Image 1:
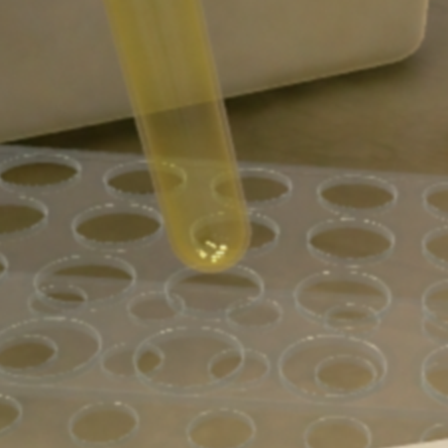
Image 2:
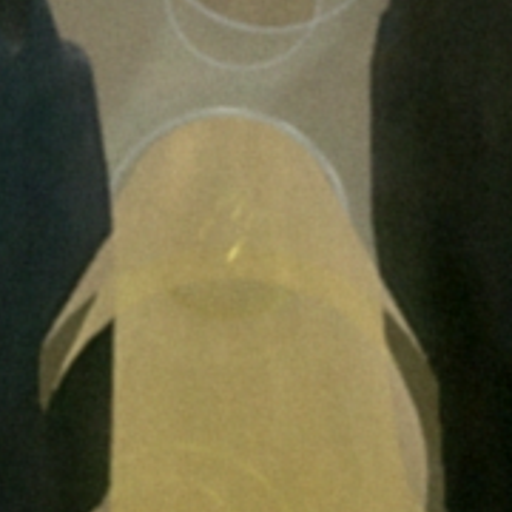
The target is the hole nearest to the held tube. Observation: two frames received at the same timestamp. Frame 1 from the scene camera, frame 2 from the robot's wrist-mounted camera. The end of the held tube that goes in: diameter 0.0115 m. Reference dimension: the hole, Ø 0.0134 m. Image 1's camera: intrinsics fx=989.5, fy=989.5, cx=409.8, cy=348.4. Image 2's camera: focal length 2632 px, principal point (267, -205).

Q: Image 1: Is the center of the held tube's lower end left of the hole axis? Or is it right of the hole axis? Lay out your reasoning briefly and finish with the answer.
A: Leading end at (218, 268), hole at (214, 286)
Gap along the axis ≈ 3.0 mm
Pushed straight in, it lands at (219, 286)
Its miss has a component of 4.9 px right
Scale that way ≈ 7.03 px/mm
Offset = 4.9 / 7.03 = 0.7 mm
Answer: Right
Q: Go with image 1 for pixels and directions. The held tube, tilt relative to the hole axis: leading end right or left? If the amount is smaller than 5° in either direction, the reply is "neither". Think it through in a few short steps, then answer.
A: Leading end at (218, 268)
30 mm back along its center line: (166, 59)
If it were straight, that would be at (209, 59)
The difference has a component of 43.1 px left
At about 8.04 px/mm, that's 43.1 / 8.04 = 5.4 mm
Its back end leans asin(5.4 / 30) = 10° that way, so its leading end points right
Answer: Right
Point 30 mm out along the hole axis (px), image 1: (205, 82)
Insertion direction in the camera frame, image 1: [-0.07, 0.84, 0.54]
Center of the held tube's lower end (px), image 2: (227, 216)
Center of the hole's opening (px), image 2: (225, 233)
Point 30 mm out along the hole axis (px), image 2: (260, 175)
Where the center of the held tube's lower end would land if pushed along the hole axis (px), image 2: (224, 221)
